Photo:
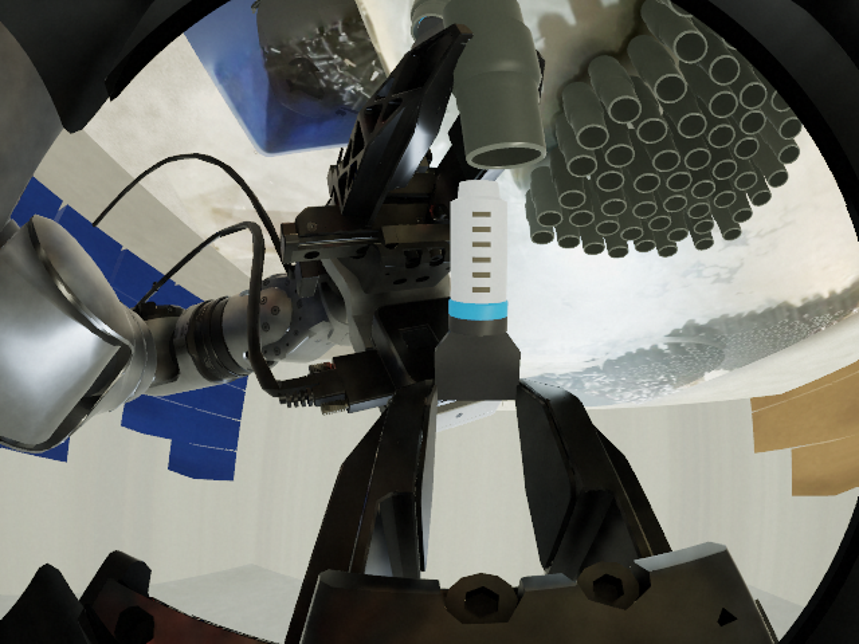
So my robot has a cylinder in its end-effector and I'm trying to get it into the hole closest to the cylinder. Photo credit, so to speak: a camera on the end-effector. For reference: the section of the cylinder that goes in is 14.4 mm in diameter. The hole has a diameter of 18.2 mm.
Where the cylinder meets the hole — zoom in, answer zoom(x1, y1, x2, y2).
zoom(350, 70, 670, 390)
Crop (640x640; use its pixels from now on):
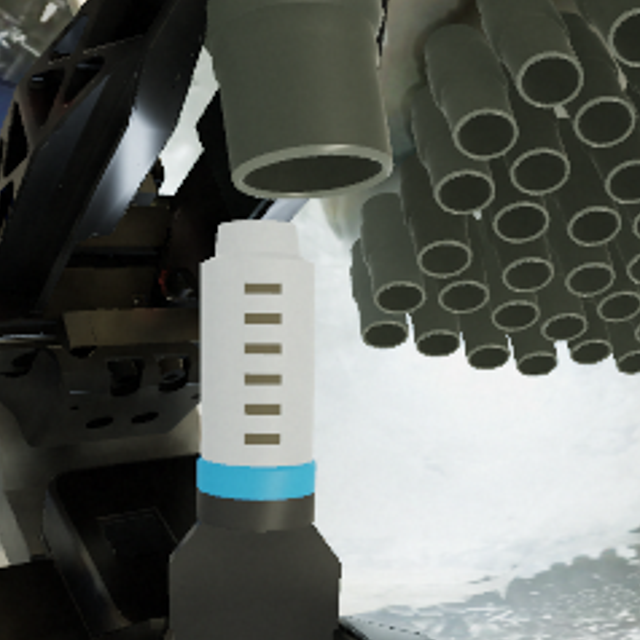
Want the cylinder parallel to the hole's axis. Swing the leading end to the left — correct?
yes
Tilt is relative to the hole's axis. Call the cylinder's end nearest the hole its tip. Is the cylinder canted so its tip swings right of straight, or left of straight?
Right
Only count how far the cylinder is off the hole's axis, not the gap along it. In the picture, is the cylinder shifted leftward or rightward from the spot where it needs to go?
It's shifted leftward.
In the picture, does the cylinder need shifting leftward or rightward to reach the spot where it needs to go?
It needs shifting rightward.
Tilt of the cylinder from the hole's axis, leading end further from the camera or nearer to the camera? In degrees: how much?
nearer, 4 degrees
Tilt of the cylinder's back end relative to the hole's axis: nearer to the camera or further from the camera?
further
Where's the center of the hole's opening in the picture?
[313, 178]
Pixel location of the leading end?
[257, 226]
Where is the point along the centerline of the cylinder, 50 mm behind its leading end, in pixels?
[253, 601]
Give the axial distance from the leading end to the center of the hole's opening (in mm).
5.8 mm
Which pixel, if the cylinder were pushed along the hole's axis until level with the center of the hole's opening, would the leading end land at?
[252, 183]
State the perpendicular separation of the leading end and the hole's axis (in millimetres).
7.9 mm
